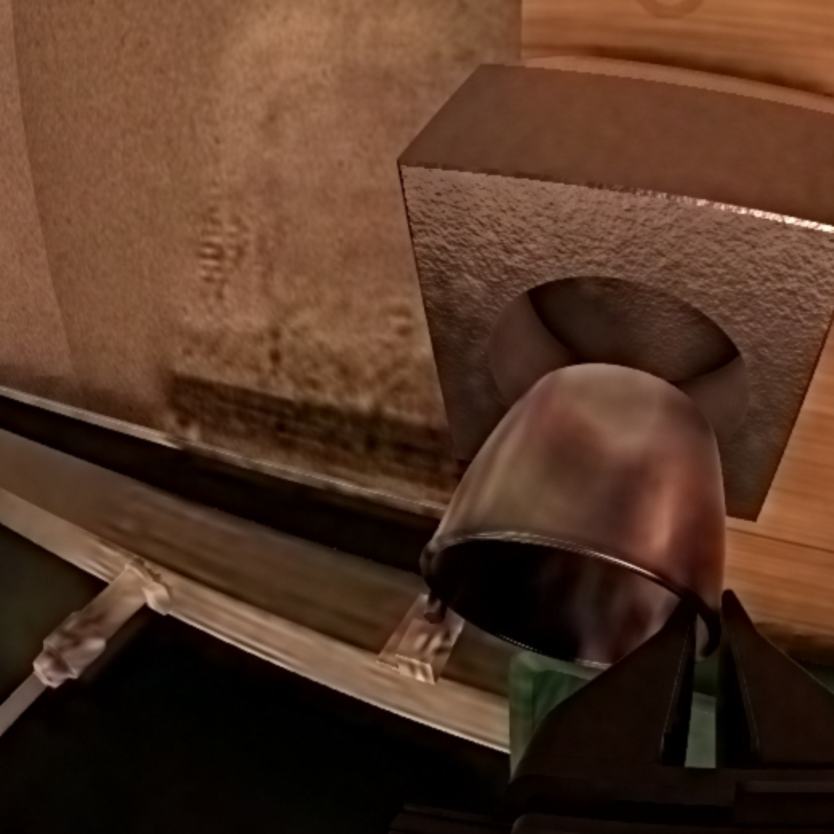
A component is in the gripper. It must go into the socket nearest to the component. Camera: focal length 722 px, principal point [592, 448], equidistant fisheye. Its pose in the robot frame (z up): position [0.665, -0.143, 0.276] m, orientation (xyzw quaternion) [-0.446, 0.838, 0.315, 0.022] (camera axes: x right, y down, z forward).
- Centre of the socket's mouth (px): [615, 381]
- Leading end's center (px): [619, 425]
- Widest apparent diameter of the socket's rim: 270 px
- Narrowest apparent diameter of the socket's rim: 177 px
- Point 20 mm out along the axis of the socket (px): [598, 439]
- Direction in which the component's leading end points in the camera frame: [0.24, -0.79, 0.56]
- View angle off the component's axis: 54°
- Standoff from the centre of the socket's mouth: 5.1 mm
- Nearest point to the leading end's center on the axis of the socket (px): [611, 395]
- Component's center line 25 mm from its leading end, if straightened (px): [598, 500]
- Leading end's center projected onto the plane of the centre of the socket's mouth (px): [623, 411]
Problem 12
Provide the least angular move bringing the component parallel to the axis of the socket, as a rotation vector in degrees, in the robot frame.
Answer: [1, 1, 0]
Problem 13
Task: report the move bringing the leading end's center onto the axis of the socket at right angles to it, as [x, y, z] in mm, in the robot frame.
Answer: [9.3, -6.3, 4.3]
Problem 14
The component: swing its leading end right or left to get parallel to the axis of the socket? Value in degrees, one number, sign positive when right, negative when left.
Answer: 0
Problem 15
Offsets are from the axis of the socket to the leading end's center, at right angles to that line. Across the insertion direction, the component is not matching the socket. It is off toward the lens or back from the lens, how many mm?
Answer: Back from the lens, 11.3 mm.
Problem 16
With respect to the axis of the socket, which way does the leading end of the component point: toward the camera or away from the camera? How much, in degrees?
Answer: 1° toward
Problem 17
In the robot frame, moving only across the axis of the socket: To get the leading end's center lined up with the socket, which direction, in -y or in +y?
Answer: -y
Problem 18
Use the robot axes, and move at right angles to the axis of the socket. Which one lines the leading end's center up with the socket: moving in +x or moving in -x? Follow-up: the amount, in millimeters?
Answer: 9.3 mm +x
